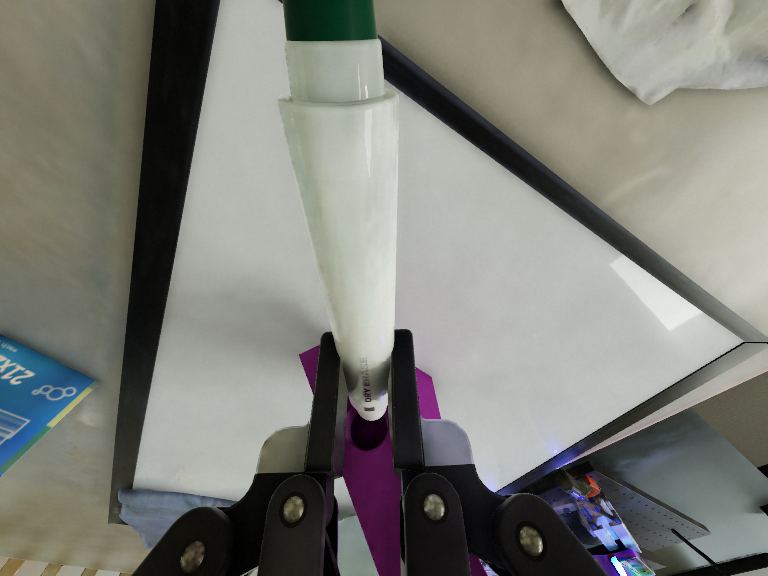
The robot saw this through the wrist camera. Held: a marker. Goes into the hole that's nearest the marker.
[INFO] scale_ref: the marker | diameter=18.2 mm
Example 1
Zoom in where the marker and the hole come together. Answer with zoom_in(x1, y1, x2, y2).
zoom_in(290, 330, 450, 490)
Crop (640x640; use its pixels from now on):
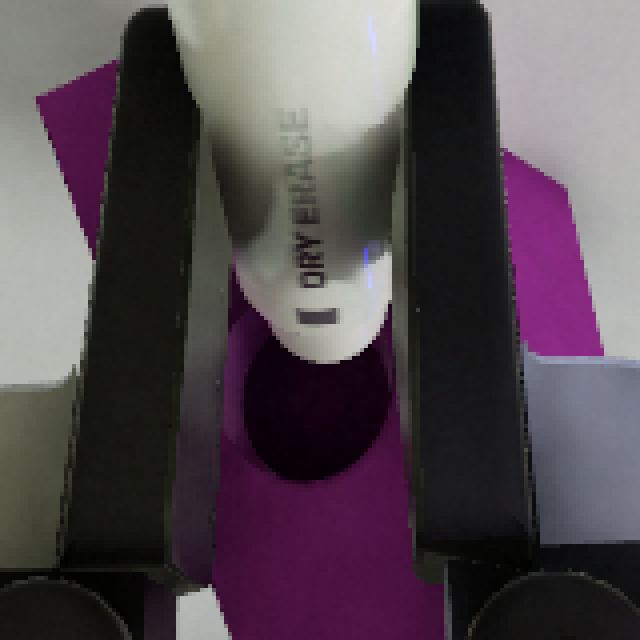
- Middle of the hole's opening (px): [304, 378]
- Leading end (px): [327, 302]
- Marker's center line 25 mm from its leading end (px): [316, 195]
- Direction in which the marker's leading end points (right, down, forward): [0.01, 0.71, 0.70]
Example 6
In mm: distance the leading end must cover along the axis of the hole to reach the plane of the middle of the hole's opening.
Hard to tell when looking along the axis: roughly 0 to 11 mm. A look from the side would settle it.
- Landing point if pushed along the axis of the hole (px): [328, 305]
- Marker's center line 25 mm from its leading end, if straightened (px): [316, 259]
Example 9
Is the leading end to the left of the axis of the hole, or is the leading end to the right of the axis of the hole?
Right
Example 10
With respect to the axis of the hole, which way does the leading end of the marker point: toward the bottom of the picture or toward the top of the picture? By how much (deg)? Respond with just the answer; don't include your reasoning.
13 deg down
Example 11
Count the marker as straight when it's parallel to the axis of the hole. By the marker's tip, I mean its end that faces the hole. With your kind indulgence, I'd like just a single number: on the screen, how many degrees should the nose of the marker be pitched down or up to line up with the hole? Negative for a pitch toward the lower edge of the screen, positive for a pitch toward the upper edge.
+13°
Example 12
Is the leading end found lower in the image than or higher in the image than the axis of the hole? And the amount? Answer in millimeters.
7.3 mm higher
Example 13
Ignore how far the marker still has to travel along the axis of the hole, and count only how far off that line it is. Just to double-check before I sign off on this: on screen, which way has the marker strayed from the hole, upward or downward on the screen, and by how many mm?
Upward, 7.3 mm
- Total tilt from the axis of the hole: 13 deg
